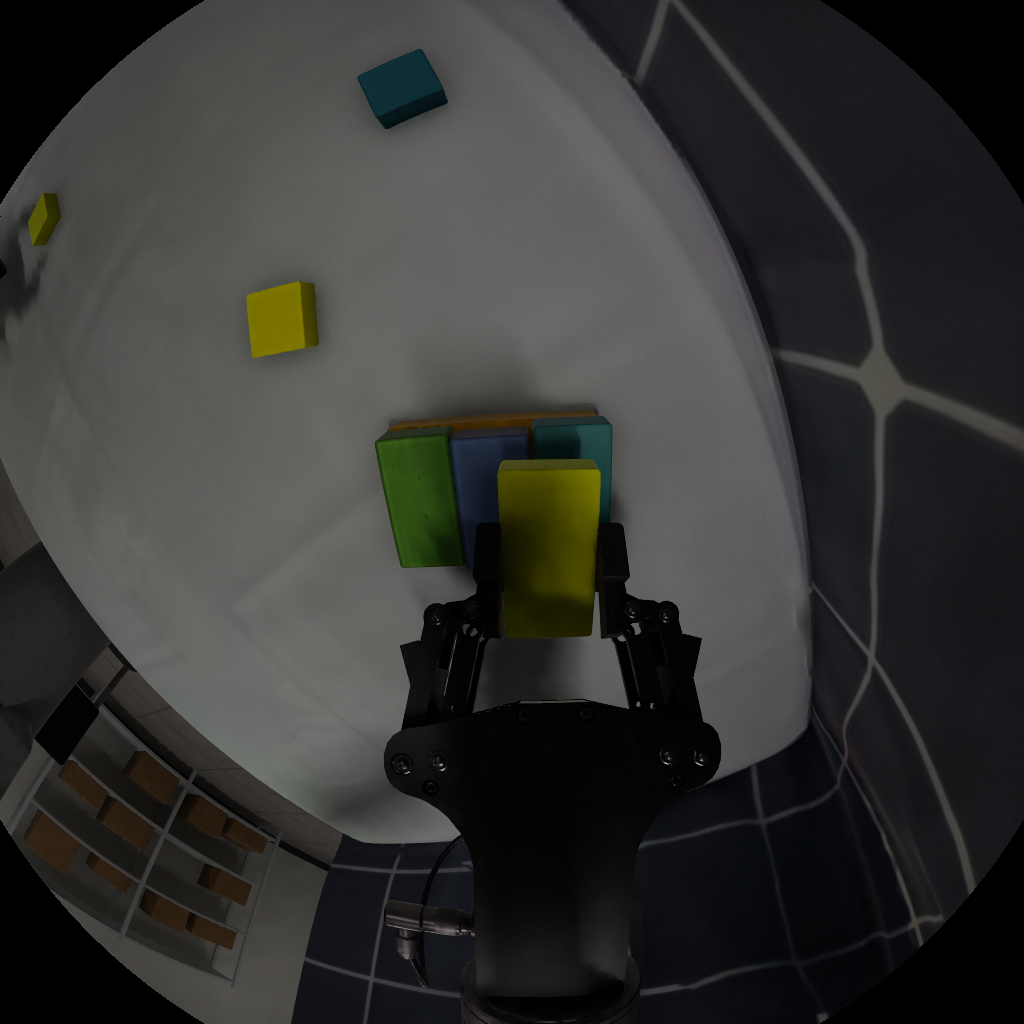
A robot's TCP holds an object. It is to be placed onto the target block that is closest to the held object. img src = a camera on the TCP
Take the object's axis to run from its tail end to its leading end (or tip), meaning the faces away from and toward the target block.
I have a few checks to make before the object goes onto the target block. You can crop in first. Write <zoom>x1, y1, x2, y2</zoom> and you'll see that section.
<zoom>410, 400, 690, 680</zoom>
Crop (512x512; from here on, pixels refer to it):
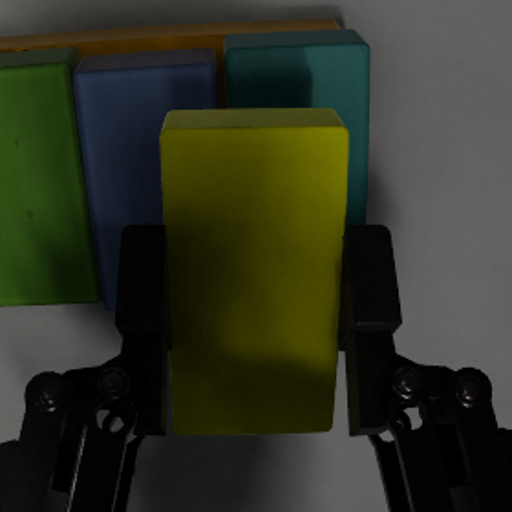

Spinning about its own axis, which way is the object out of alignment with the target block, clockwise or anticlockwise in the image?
It's out clockwise.

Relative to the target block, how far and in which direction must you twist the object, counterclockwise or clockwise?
Twist it 2.0° counterclockwise.

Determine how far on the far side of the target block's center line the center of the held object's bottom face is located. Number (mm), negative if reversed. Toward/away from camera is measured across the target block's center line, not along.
0.5

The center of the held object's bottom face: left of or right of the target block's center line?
Right

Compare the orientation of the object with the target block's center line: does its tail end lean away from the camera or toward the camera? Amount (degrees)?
Toward, 5.9°

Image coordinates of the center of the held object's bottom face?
[251, 263]

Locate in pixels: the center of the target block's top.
[155, 197]

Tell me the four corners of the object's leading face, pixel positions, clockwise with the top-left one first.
[165, 109], [336, 106], [324, 392], [177, 395]

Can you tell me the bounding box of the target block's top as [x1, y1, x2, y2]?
[69, 61, 230, 313]

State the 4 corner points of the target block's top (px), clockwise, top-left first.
[69, 71], [217, 61], [230, 307], [102, 313]

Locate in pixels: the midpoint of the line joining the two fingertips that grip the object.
[255, 261]

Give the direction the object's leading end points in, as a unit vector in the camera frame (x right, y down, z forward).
[0.04, -0.34, 0.94]

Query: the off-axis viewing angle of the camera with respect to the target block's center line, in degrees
25.5°

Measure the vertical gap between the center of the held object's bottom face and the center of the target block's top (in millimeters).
28.0 mm

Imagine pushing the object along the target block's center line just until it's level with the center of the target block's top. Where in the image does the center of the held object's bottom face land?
[244, 200]
